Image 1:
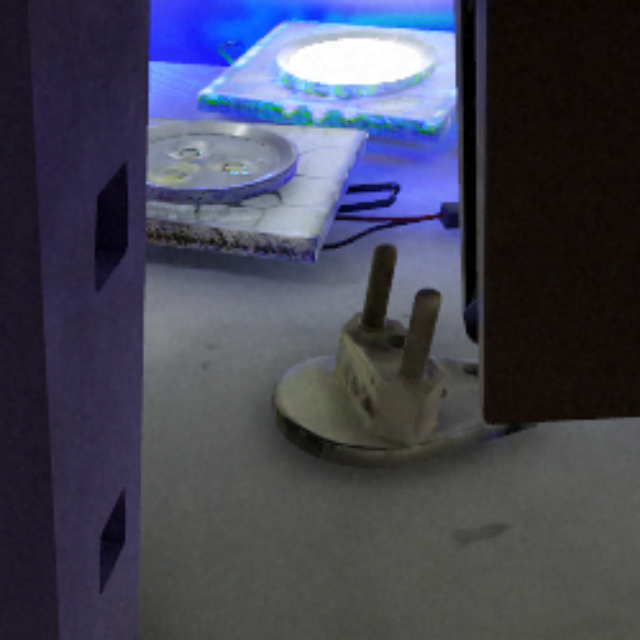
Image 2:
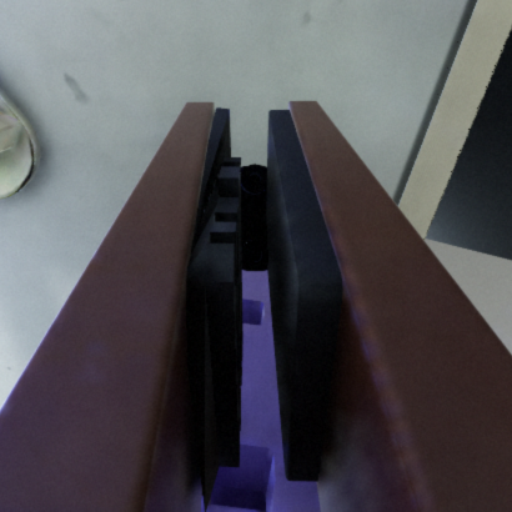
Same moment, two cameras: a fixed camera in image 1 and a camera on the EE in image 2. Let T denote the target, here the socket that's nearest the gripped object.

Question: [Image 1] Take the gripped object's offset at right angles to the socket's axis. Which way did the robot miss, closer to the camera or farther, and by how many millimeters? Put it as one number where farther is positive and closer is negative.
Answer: +4.5 mm
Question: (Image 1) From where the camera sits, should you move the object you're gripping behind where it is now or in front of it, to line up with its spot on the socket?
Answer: In front
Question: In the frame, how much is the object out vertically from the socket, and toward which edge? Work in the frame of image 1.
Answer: 3.8 mm, toward the bottom edge
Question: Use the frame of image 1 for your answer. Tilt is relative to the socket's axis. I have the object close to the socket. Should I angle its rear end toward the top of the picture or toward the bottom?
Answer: Top
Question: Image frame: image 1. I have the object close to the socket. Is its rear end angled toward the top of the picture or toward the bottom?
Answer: Bottom
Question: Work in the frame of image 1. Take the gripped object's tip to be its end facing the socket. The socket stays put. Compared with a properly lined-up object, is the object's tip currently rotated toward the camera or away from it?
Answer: The tip is rotated 19° toward the camera.
